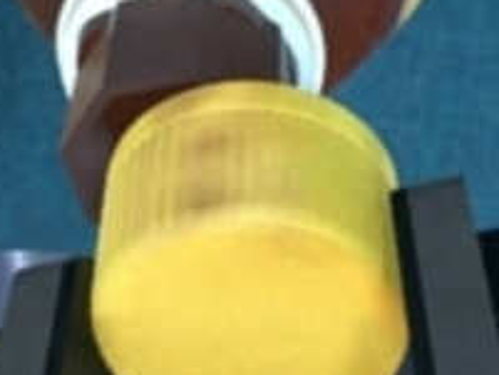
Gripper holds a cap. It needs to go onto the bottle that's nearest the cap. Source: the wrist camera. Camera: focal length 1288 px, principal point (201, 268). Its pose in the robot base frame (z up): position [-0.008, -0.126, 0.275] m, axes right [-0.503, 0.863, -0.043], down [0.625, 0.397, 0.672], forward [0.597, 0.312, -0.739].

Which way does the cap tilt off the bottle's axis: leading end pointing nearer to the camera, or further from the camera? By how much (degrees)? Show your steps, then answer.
If it were straight, the cap would be seen about 39° from end-on
It's seen about 40° from end-on
Its back end leans 40 - 39 = 1° further from the camera, so its leading end points nearer to the camera
Final answer: Nearer, 1°
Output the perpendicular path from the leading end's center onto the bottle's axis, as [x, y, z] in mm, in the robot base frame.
[2.0, -7.0, 0.0]
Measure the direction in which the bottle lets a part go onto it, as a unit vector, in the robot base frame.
[0.00, 0.00, -1.00]
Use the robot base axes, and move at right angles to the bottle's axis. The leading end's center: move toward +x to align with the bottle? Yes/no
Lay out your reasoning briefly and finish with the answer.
Move to the right ≈ -7.1 mm, along [-0.47, 0.88, 0.00]
Move further from the camera ≈ -1.5 mm, along [0.88, 0.47, 0.00]
x: -7.1 × -0.47 + -1.5 × 0.88 = 2.0 mm
Final answer: Yes
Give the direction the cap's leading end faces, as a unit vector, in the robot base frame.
[0.00, 0.00, -1.00]
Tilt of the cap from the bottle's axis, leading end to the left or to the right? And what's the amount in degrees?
0°
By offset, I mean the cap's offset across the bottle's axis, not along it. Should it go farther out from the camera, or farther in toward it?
Farther in toward the camera, 1.5 mm.
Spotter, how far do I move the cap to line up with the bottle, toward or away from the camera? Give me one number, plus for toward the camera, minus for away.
+1.5 mm
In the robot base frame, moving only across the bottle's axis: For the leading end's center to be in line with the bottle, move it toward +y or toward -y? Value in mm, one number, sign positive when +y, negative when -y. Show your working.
Move to the right ≈ -7.1 mm, along [-0.47, 0.88, 0.00]
Move further from the camera ≈ -1.5 mm, along [0.88, 0.47, 0.00]
y: -7.1 × 0.88 + -1.5 × 0.47 = -7.0 mm
Final answer: -7.0
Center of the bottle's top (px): (179, 168)
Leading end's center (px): (248, 203)
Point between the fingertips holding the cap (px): (262, 337)
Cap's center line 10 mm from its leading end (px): (247, 271)
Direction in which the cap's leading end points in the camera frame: [0.04, -0.68, 0.74]
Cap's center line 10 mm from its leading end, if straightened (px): (247, 271)
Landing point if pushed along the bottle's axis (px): (249, 184)
